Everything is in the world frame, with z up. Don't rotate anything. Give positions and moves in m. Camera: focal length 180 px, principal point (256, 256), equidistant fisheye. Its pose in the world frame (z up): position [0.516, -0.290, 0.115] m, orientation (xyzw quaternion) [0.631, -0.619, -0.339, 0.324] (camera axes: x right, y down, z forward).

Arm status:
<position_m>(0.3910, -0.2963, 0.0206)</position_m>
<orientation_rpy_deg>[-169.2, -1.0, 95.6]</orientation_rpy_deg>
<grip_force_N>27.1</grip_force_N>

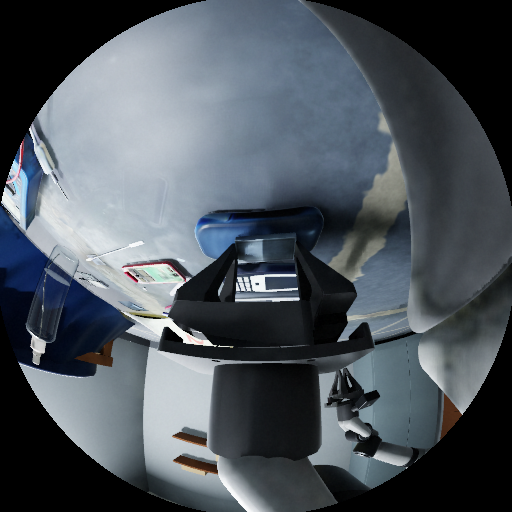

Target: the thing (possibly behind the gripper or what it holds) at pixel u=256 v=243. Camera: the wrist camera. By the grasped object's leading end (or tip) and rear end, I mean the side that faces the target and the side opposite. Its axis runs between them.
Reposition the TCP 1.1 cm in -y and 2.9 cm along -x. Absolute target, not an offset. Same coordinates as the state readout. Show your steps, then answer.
Now at (0.3910, -0.2963, 0.0206)
Move by (-0.0290, -0.0110, 0.0000)
x: 0.3910 - 0.0290 = 0.3620
y: -0.2963 - 0.0110 = -0.3073
z: 0.0206 + 0.0000 = 0.0206
Answer: (0.3620, -0.3073, 0.0206)

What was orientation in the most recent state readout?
[-169.2, -1.0, 95.6]
